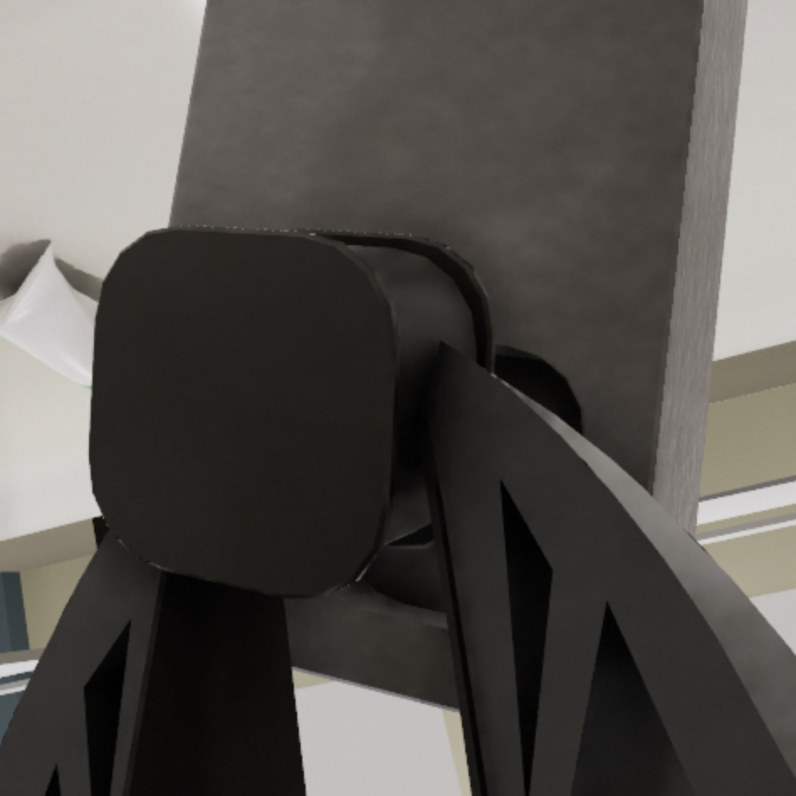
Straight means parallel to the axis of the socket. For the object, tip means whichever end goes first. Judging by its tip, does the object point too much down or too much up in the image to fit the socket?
up
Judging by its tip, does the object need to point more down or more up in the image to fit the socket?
down
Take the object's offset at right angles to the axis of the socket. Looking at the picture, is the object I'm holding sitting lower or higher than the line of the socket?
higher
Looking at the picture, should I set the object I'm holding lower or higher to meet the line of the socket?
lower
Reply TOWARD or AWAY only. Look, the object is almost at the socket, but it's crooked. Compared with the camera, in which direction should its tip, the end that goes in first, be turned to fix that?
AWAY
